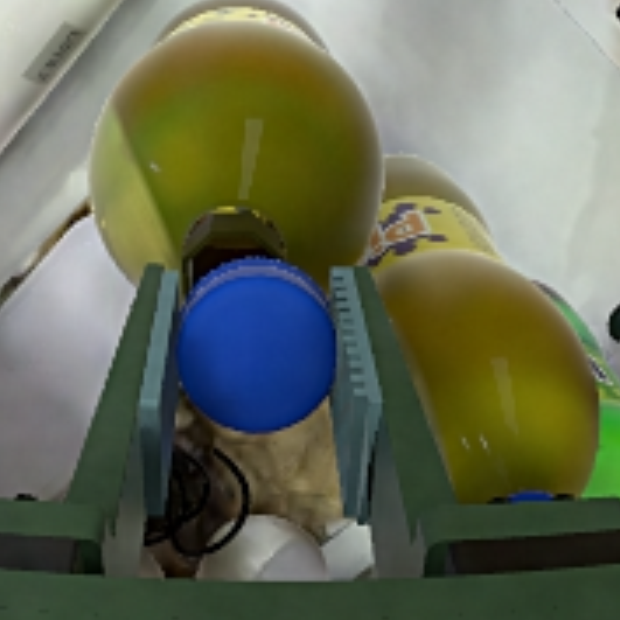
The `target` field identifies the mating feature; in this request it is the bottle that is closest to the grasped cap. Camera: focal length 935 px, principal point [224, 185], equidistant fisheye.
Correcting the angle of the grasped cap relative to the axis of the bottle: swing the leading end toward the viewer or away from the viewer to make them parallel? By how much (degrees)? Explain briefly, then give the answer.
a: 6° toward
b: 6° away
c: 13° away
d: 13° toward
If it were straight, the grasped cap would be seen about 25° from end-on
It's seen about 12° from end-on
Its rear end leans 25 - 12 = 13° toward the viewer, so its leading end points away from the viewer
So: d
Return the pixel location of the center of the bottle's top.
[234, 278]
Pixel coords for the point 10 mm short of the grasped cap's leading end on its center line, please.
[257, 348]
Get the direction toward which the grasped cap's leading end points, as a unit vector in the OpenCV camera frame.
[0.02, -0.04, 1.00]
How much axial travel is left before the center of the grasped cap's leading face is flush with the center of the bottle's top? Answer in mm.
35.7 mm
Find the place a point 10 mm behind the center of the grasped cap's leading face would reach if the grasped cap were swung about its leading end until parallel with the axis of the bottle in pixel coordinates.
[257, 359]
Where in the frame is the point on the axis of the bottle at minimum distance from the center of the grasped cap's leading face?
[232, 343]
